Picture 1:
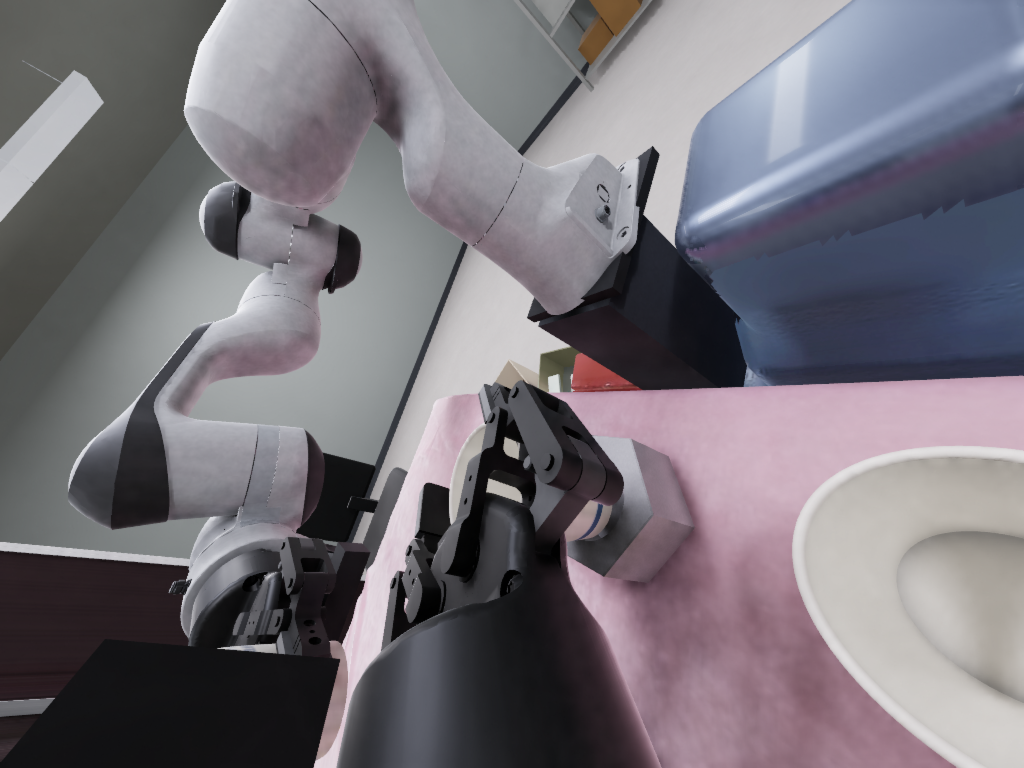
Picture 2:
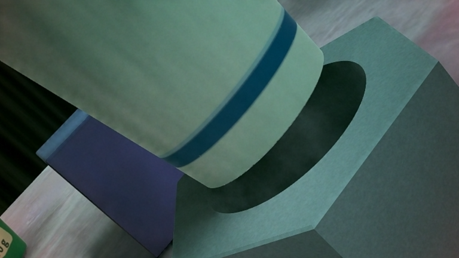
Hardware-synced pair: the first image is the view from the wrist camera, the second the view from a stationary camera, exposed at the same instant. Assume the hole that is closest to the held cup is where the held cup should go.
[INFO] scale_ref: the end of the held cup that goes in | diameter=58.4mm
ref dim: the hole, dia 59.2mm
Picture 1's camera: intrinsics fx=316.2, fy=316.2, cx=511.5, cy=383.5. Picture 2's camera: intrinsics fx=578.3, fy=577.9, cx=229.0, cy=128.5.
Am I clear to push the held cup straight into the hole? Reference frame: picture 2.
No. Tilt the held cup's rear end 6° right and 4° to the near side, pivoting on its leading end. Move the held cup 1 mm right and 3 mm to the near side. Then slide it straight in.
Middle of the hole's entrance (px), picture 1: (589, 494)
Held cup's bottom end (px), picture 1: (581, 497)
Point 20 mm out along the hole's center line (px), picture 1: (568, 488)
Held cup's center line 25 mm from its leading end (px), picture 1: (556, 494)
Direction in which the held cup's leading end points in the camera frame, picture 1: [0.78, 0.29, 0.56]
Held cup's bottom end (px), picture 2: (261, 116)
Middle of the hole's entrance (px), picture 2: (280, 133)
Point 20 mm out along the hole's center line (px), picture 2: (235, 85)
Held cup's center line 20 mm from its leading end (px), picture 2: (209, 73)
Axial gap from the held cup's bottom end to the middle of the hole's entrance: 7 mm
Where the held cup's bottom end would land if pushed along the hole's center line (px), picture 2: (275, 132)
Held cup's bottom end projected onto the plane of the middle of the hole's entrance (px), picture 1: (587, 499)

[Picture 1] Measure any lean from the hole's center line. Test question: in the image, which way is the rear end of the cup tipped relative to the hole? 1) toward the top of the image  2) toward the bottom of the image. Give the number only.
2

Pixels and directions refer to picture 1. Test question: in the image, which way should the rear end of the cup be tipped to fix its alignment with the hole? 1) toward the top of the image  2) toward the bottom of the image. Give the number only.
1
